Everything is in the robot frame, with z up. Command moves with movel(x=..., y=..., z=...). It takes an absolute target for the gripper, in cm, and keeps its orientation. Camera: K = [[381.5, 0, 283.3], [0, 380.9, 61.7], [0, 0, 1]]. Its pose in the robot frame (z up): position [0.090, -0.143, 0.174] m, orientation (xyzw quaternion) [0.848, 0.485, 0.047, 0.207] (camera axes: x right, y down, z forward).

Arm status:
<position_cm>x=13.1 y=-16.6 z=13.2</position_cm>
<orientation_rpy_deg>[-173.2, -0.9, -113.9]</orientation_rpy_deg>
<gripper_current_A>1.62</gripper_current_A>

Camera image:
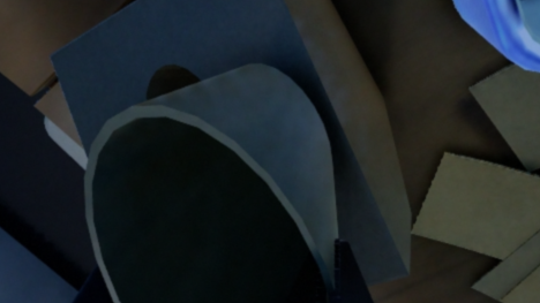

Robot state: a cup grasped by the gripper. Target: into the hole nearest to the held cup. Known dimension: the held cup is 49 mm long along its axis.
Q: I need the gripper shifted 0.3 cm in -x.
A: movel(x=12.8, y=-16.6, z=13.2)
